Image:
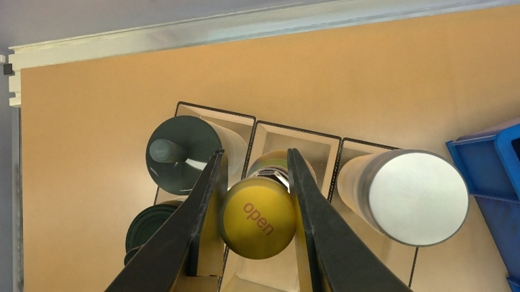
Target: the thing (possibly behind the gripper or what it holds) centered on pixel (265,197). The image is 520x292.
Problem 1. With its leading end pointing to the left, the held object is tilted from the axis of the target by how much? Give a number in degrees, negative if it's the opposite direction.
7
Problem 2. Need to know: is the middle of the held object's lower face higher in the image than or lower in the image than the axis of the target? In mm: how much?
lower, 5.6 mm
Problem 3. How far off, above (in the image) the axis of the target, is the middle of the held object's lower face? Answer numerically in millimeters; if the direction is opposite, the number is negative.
-5.6
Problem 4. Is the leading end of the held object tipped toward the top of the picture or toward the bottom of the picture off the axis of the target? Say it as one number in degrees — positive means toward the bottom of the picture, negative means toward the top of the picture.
-3
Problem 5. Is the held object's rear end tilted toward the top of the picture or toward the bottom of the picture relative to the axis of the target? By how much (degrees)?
down, 3°
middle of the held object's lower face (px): (257, 213)
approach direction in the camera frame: [0.14, 0.07, 0.99]
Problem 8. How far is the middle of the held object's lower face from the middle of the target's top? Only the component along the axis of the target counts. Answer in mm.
Can't tell exactly from nearly end-on: about 6 to 22 mm. A look from the side would settle it.
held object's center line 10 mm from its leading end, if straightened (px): (254, 217)
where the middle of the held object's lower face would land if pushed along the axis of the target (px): (262, 208)
